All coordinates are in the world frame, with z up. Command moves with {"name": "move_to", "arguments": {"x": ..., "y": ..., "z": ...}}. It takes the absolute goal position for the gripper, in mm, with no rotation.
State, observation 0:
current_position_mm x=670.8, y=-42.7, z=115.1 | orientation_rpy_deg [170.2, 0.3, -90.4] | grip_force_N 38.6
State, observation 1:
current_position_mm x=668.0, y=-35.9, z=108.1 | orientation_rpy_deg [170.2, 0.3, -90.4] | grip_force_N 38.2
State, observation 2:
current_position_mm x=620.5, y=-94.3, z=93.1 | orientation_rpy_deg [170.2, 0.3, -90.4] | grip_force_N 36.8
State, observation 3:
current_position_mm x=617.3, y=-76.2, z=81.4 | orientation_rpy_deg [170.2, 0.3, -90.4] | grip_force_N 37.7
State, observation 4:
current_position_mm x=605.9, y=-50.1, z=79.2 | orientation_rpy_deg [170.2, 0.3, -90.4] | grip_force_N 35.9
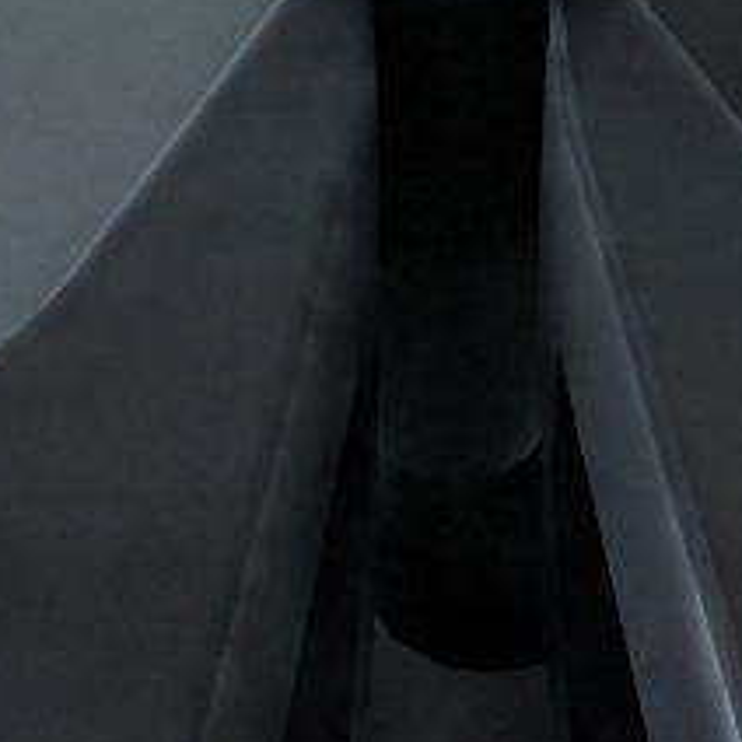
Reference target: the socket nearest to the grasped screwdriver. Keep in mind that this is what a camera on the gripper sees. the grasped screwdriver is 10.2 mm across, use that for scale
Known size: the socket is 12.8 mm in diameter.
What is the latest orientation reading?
[170.2, 0.3, -90.4]
